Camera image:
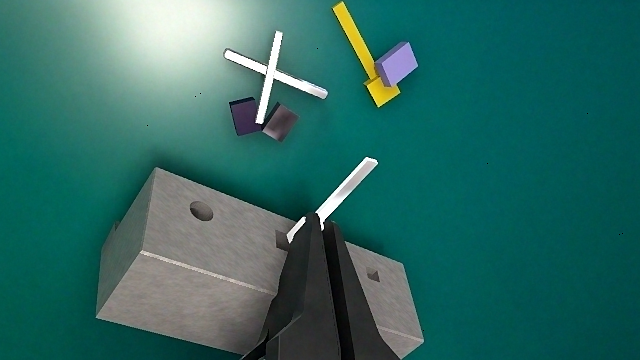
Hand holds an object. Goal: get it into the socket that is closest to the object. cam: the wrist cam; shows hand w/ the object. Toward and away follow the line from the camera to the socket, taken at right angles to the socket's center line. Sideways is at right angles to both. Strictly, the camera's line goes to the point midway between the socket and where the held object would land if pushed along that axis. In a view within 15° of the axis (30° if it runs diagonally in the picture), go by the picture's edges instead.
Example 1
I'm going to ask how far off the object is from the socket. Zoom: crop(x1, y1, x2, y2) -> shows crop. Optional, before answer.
crop(210, 150, 370, 310)
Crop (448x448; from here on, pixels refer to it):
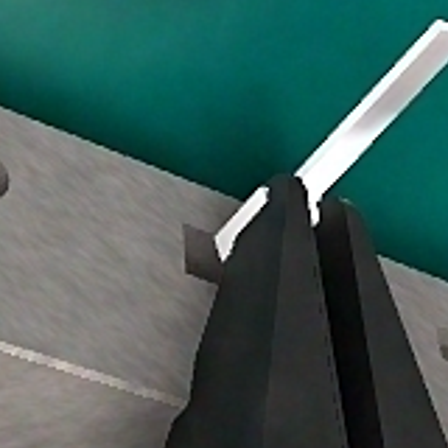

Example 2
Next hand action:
Twist the object 14° clockwise, as seen from its rear end. Then slide it straight in.

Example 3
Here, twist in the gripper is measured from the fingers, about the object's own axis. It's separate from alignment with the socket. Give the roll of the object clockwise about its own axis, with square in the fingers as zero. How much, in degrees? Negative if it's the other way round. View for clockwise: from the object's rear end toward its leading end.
-13
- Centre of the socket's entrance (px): x=235, y=266
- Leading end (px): x=251, y=255
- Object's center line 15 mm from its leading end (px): x=356, y=143
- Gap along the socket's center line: 1.8 mm
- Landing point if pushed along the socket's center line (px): x=239, y=268
